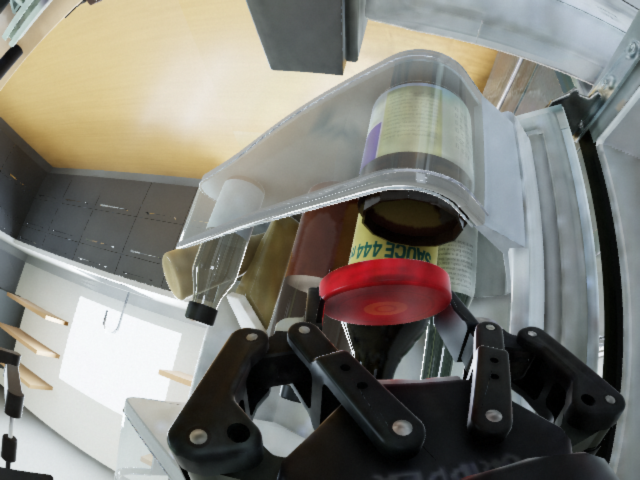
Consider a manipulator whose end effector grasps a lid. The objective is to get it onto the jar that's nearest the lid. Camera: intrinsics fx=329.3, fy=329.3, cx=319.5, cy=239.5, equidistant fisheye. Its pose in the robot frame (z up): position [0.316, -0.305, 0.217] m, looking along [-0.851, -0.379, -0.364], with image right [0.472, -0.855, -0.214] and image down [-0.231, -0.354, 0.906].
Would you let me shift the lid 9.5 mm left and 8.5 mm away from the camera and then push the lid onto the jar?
Not yet. That move goes the wrong way. Swing the lid's rear end 12° left and 6° away from the camera, pivoting on its leading end. Shift the lid 9.5 mm right and 8.5 mm away from the camera. Then slide it straight on.
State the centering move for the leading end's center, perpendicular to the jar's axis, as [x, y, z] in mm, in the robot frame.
[-0.6, -12.8, 0.0]
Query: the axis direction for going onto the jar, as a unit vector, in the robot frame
[0.00, 0.00, -1.00]
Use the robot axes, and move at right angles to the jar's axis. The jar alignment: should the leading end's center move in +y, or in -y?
-y
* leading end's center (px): [384, 287]
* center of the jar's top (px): [411, 226]
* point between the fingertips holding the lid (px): [378, 302]
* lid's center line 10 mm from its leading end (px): [385, 306]
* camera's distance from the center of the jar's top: 18.4 cm
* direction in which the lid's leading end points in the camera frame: [0.03, -0.86, 0.50]
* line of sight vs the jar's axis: 64°
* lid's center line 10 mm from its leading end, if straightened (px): [381, 307]
